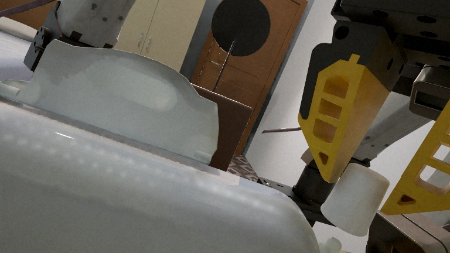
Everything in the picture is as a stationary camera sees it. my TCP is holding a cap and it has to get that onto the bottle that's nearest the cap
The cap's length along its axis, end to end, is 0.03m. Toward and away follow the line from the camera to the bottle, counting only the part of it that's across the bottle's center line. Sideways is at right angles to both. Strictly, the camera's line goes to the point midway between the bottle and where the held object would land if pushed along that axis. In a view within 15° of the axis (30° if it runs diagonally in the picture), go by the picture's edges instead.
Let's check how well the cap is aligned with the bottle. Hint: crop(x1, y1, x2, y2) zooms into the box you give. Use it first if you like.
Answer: crop(280, 143, 390, 253)
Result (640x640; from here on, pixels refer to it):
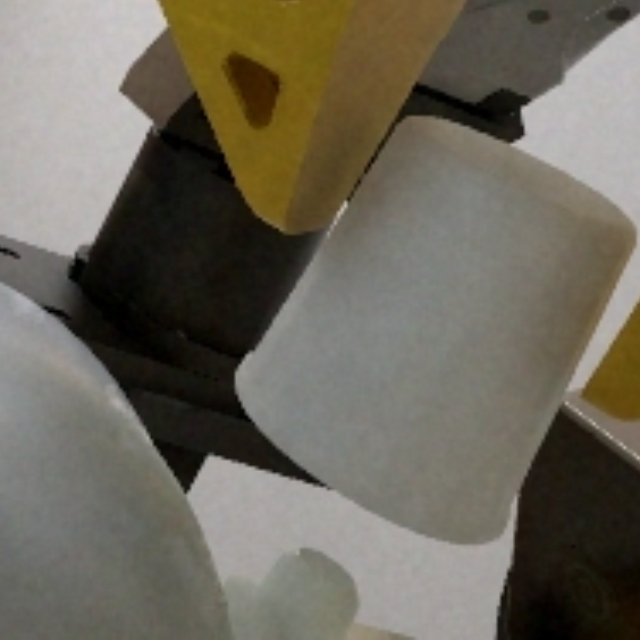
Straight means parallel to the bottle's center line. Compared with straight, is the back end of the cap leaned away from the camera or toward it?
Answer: Toward the camera
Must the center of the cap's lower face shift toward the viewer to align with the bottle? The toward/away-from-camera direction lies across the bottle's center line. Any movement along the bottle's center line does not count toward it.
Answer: yes
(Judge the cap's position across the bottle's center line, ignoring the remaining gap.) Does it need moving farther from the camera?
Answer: No.
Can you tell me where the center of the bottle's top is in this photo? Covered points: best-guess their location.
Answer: [327, 567]
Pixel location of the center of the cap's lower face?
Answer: [362, 450]
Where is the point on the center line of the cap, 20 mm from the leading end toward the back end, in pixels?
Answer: [465, 266]
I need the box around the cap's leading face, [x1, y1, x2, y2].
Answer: [232, 366, 500, 548]
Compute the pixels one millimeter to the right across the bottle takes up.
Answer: 13.3
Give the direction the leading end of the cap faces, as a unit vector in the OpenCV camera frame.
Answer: [-0.35, 0.91, 0.23]
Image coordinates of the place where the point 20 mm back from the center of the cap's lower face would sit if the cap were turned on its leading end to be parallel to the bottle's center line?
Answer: [464, 262]
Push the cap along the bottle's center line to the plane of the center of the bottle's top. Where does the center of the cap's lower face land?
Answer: [322, 524]
